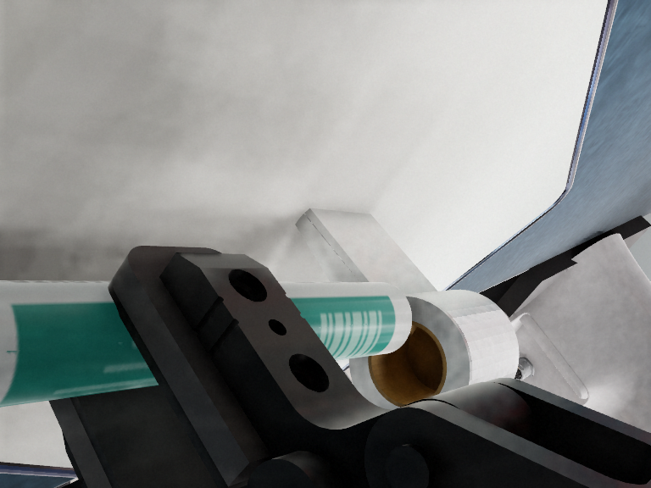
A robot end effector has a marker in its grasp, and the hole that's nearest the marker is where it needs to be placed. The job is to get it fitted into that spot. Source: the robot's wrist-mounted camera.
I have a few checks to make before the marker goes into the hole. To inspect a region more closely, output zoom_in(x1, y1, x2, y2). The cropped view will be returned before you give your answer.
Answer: zoom_in(230, 160, 490, 420)
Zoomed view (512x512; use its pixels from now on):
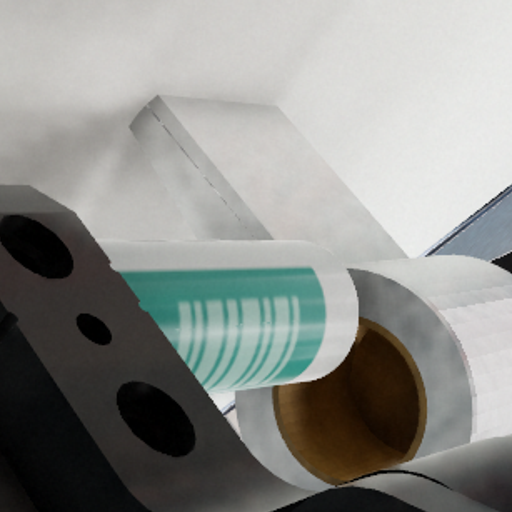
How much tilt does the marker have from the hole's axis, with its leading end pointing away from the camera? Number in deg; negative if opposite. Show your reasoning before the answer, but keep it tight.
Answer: If it were straight, the marker would be seen about 30° from end-on
It's seen about 33° from end-on
Its back end leans 33 - 30 = 3° away from the camera, so its leading end points towards the camera
So: -3
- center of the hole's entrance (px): [347, 401]
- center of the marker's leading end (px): [300, 310]
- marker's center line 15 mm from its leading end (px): [226, 315]
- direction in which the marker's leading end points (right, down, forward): [0.62, 0.05, 0.79]
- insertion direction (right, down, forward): [0.57, 0.01, 0.82]
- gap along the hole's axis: 8.0 mm
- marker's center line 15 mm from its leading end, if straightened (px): [233, 320]
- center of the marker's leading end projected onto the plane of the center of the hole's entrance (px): [331, 305]
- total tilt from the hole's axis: 4°
